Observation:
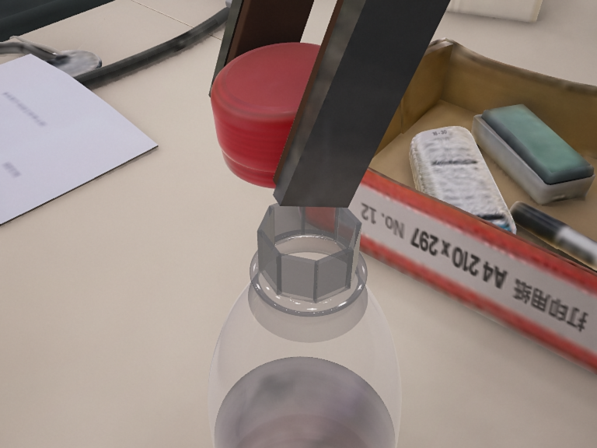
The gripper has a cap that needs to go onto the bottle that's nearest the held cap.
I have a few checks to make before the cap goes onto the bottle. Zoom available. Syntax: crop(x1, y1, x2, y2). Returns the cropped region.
crop(150, 20, 480, 350)
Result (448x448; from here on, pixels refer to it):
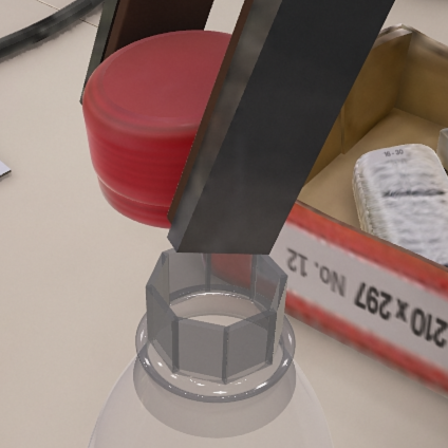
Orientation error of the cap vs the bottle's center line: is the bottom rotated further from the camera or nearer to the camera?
further
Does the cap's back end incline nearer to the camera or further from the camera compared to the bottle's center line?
nearer
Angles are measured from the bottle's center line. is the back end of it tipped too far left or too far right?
left
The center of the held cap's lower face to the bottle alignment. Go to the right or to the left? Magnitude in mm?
right, 4.7 mm
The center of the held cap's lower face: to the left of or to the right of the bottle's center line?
left
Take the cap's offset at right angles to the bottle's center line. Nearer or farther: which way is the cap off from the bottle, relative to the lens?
Nearer
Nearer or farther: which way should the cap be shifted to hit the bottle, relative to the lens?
Farther
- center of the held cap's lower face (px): [193, 168]
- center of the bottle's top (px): [217, 281]
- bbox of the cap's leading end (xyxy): [99, 114, 288, 231]
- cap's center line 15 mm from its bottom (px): [183, 91]
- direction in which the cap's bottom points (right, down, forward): [0.09, 0.72, 0.69]
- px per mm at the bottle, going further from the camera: 3.6
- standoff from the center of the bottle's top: 26.7 mm
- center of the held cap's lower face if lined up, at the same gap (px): [221, 163]
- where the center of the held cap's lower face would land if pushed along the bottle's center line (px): [192, 286]
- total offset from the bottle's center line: 5.0 mm
